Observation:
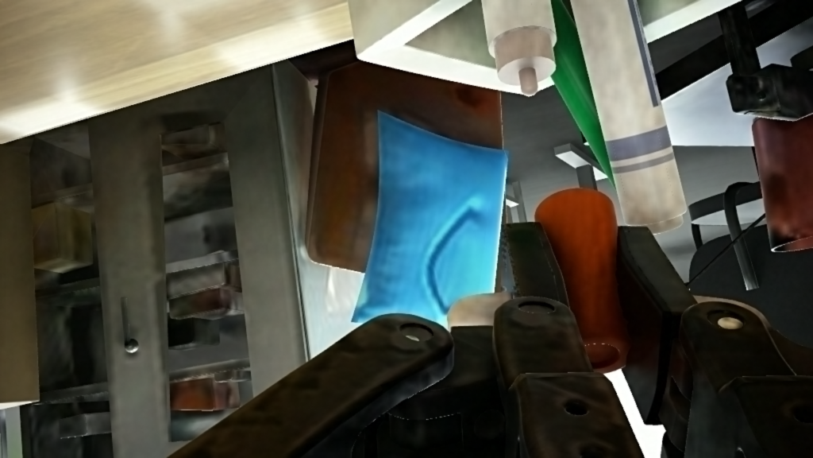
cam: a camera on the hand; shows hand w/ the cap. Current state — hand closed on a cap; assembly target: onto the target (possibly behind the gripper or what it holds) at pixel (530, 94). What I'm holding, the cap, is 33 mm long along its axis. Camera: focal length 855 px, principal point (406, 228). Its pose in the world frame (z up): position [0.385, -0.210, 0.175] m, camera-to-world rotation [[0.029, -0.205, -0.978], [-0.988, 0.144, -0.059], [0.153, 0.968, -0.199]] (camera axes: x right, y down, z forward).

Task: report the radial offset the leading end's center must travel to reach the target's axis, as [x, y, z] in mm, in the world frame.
[1.6, 4.4, 0.0]
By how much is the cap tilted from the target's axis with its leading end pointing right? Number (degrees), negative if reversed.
3
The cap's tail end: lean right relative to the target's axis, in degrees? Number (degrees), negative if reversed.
-3
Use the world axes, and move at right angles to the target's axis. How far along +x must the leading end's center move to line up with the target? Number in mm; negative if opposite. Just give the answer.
1.6
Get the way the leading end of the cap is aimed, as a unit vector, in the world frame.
[-0.45, -0.16, -0.88]
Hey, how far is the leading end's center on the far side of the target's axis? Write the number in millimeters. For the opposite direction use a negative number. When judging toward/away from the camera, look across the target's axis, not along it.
2.6
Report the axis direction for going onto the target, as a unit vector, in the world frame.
[0.00, 0.00, -1.00]
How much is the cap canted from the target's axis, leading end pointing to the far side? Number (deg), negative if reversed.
28
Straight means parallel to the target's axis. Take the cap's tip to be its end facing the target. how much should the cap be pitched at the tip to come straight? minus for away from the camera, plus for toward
+28°
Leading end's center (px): (574, 213)
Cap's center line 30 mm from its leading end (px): (592, 342)
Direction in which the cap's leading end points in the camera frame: [0.01, -0.78, 0.62]
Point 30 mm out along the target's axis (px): (558, 237)
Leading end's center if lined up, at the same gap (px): (554, 214)
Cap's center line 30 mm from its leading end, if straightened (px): (603, 362)
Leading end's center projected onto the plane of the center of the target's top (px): (550, 94)
